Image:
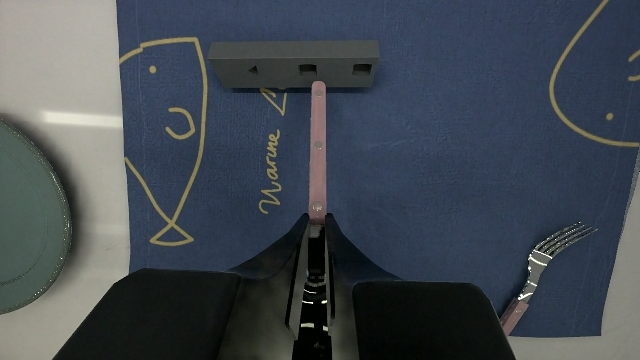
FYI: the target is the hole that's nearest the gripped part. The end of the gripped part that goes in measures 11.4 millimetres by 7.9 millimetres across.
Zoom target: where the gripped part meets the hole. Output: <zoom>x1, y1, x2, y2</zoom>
<zoom>260, 30, 360, 130</zoom>
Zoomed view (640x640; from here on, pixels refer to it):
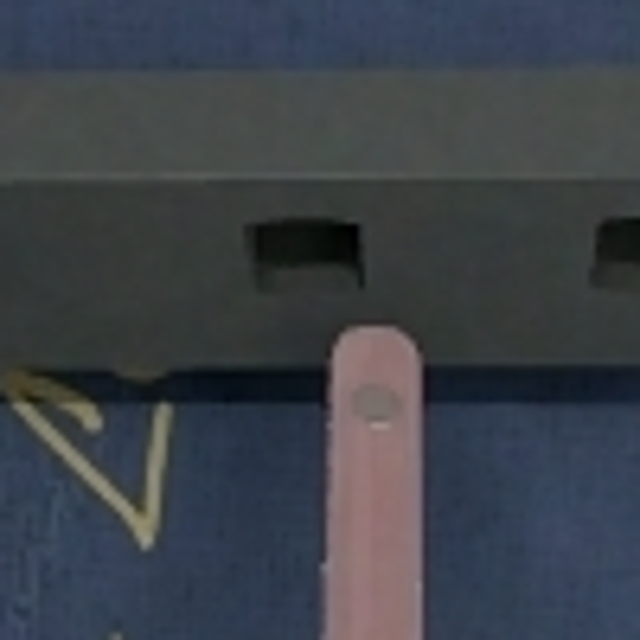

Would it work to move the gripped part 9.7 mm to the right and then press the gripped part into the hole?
No. That move goes the wrong way. Turn the gripped part 7° anticlockwise, as seen from its tail end. Move the gripped part 9.7 mm to the left. Then push it straight in.
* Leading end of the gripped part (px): (374, 344)
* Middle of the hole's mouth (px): (305, 257)
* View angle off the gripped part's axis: 47°
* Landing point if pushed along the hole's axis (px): (376, 261)
